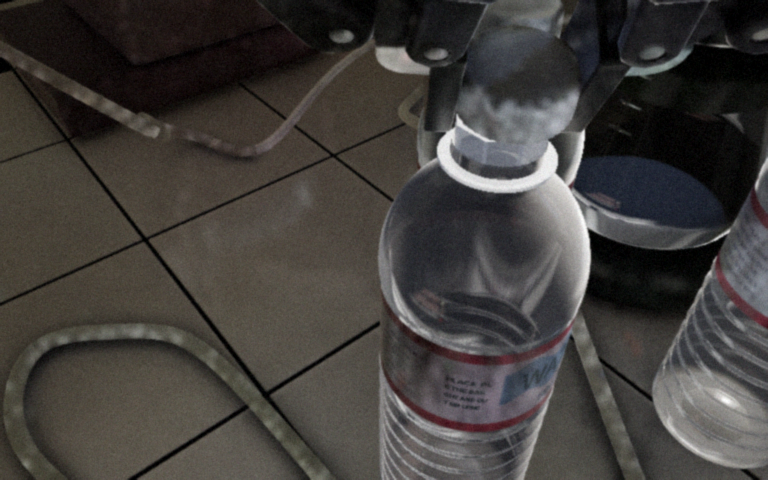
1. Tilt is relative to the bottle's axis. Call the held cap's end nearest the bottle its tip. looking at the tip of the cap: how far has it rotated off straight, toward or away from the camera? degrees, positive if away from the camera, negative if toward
+14°
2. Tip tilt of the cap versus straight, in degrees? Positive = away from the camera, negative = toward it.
+14°
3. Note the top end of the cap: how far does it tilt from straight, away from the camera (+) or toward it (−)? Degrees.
-14°
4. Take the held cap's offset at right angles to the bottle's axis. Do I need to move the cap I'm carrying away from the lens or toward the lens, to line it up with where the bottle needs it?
I need to move it away from the lens.
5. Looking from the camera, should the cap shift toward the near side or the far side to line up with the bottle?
Far side
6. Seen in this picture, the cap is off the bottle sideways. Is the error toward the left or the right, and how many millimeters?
Toward the right, 2 mm
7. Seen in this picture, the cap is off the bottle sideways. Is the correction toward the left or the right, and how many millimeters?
Toward the left, 2 mm
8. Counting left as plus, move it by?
2 mm
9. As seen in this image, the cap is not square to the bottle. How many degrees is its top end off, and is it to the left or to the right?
3 degrees, to the right
